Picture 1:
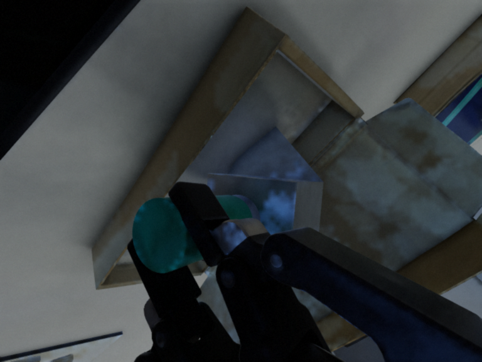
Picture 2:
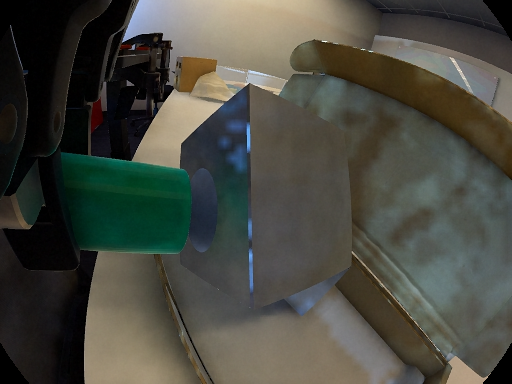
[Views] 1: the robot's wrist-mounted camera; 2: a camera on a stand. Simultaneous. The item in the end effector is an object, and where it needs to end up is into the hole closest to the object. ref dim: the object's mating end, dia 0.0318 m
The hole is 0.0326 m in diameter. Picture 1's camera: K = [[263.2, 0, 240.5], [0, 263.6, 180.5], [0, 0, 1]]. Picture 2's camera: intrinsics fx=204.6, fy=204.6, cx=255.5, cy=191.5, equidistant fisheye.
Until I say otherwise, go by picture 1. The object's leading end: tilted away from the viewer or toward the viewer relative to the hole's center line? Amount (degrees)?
Away, 4°
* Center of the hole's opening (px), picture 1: (237, 219)
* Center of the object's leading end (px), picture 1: (230, 220)
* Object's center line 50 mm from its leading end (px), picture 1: (173, 232)
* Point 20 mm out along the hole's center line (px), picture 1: (219, 223)
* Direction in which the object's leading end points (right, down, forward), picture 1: [0.47, 0.02, 0.88]
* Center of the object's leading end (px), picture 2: (178, 211)
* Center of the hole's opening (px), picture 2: (198, 210)
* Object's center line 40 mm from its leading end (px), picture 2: (72, 200)
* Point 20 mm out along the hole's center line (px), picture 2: (147, 209)
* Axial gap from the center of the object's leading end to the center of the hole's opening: 8.1 mm
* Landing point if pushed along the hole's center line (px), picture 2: (198, 211)
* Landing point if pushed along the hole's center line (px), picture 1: (237, 218)

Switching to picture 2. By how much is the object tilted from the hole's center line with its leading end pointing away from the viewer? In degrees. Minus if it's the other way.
-1

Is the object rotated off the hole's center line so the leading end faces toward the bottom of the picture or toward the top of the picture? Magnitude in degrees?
Down, 4°

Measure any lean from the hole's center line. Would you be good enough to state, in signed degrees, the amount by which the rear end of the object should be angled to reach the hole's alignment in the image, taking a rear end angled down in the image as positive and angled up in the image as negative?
+4°
